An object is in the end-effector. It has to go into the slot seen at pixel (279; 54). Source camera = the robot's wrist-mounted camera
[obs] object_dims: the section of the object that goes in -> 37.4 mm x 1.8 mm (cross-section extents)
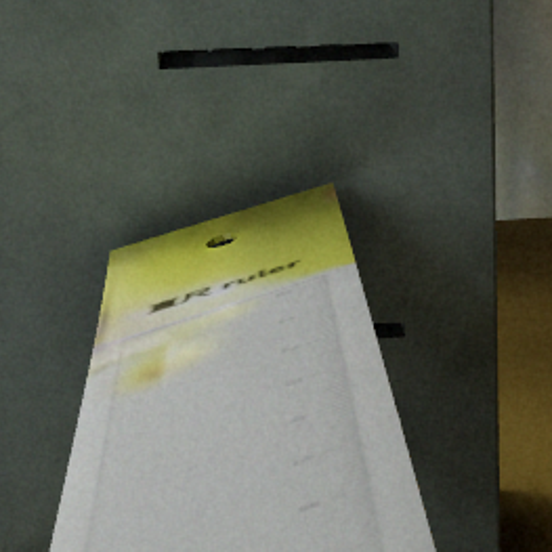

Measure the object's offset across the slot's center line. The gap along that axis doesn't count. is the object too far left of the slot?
yes
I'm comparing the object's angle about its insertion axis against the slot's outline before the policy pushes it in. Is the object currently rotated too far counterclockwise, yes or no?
Yes.
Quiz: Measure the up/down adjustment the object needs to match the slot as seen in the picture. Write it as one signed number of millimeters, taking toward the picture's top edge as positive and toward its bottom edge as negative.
+26 mm
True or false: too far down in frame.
True
